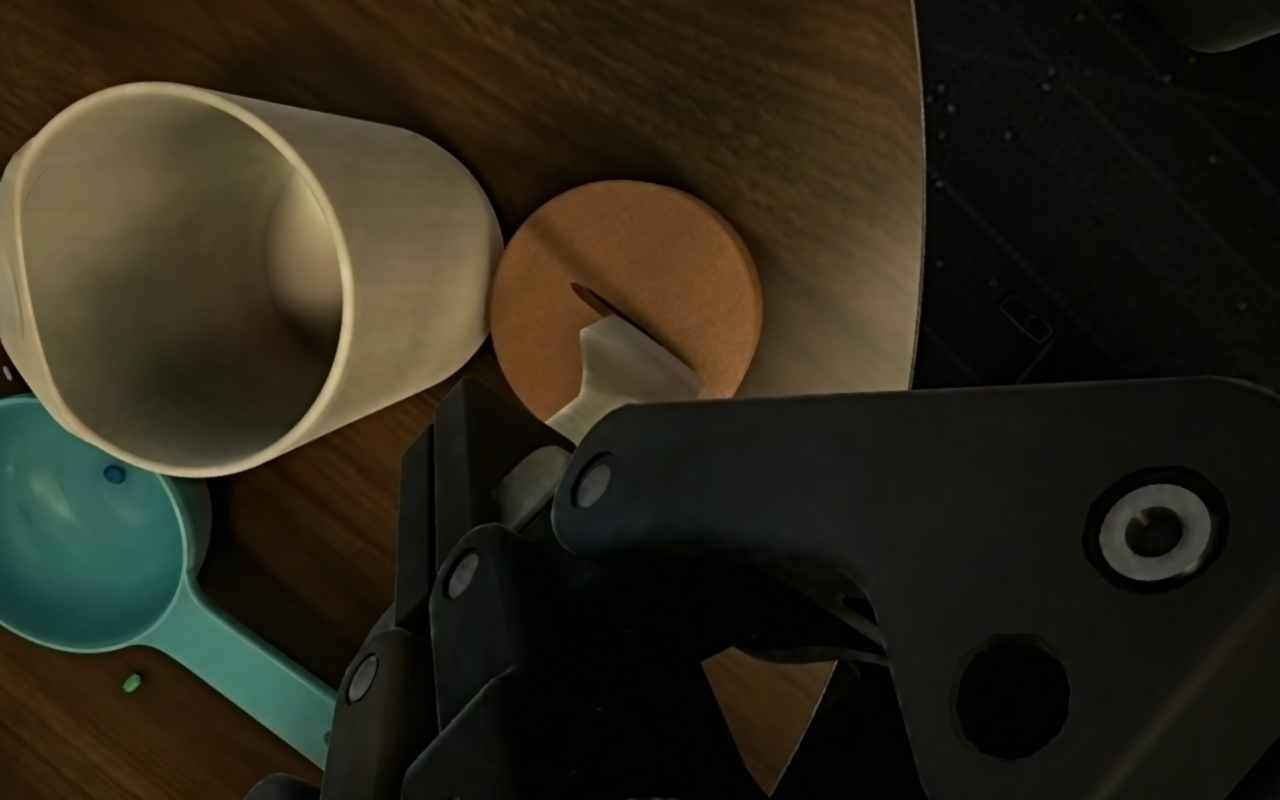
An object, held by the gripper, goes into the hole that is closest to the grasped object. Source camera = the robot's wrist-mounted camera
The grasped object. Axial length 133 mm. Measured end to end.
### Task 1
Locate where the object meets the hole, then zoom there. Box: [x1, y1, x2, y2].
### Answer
[470, 200, 810, 540]
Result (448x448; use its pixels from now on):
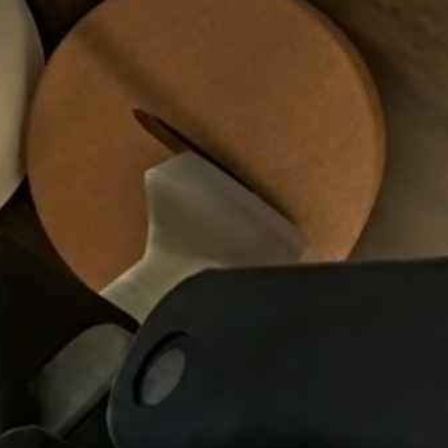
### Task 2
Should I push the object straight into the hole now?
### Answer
Not yet. Move the object 1.15 cm left and 0.74 cm up in the image. Then guide it straight in.
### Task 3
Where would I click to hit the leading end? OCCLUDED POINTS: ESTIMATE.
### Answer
(248, 199)
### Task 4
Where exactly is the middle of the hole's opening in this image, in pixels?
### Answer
(196, 157)
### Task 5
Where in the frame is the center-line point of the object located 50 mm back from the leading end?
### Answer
(192, 249)
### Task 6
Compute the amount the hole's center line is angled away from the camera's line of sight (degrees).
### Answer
13°
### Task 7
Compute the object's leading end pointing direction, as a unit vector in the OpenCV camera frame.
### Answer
[0.19, -0.21, 0.96]
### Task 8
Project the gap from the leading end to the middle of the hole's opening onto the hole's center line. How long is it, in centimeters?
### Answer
Unclear when looking along the axis: about 0.20 to 2.80 cm. A side view would help.
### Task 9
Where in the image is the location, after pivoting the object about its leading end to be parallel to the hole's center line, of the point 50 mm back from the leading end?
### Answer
(196, 244)
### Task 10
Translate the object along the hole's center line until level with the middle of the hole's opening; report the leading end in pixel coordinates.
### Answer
(252, 195)
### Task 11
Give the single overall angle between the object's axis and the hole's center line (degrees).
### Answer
1°
